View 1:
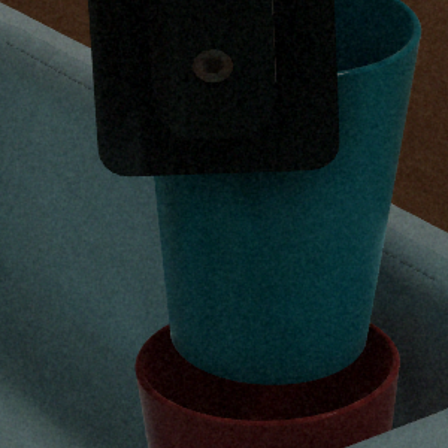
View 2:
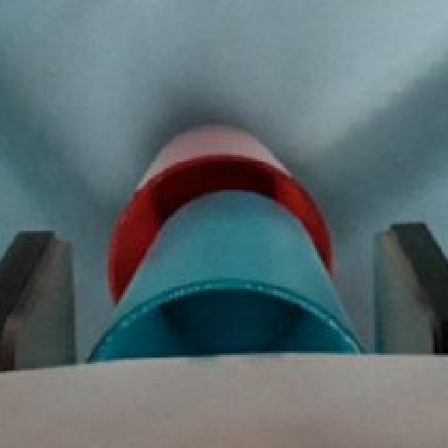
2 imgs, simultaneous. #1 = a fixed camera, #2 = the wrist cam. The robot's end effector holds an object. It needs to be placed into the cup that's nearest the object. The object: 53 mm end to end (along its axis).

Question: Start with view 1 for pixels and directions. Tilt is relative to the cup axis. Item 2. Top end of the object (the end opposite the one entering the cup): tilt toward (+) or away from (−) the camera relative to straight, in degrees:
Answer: 3°
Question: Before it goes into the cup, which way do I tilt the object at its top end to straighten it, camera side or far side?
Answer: Far side
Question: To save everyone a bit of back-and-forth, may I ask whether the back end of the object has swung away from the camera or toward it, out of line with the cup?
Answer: Toward
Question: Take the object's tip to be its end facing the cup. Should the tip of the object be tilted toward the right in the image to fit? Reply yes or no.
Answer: yes
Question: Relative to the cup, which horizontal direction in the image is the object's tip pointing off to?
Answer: Left
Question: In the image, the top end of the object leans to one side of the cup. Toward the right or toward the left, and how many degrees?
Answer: Toward the right, 3°
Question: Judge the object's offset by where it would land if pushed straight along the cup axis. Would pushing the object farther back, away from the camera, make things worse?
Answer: Yes
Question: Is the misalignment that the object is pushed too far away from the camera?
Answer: Yes
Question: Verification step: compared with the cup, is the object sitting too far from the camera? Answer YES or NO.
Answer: YES
